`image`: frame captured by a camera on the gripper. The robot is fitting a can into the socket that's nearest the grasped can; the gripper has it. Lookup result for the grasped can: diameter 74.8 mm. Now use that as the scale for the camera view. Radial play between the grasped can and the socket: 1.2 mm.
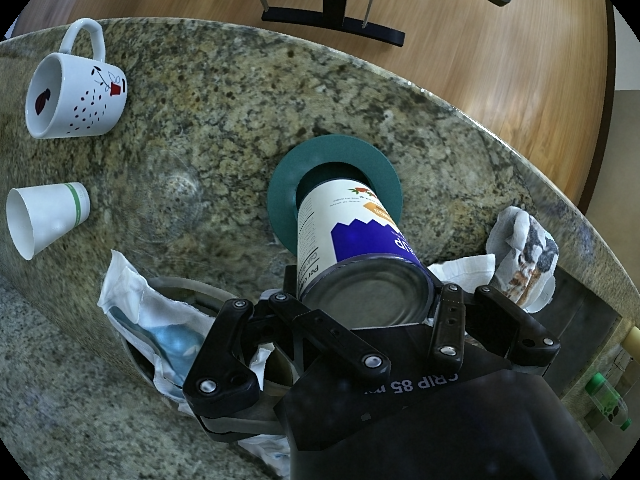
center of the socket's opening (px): (335, 204)
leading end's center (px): (340, 218)
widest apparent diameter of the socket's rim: 85 px
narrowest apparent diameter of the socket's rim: 83 px
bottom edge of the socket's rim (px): (334, 244)
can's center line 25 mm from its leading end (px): (344, 232)
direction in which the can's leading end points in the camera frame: [-0.07, -0.52, 0.85]
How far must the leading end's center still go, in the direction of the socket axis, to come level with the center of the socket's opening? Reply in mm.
Hard to tell when looking along the axis: about 0 to 19 mm. A look from the side would settle it.
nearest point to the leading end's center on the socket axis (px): (336, 206)
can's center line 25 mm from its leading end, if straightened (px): (342, 226)
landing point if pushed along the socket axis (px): (339, 215)
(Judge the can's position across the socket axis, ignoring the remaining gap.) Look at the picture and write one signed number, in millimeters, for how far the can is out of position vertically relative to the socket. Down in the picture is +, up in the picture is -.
+10.2 mm
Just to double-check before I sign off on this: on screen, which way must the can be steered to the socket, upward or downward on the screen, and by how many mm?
Upward, 10.2 mm
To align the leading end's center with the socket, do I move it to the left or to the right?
left
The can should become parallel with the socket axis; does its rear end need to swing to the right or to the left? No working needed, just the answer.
left
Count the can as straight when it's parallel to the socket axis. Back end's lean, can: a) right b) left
a
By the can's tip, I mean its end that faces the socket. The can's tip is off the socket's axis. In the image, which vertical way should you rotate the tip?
Down
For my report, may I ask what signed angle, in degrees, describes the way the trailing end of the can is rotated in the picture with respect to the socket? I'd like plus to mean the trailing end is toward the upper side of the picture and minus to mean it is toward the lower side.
-12°
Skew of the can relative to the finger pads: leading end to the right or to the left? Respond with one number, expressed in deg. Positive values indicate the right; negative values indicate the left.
0
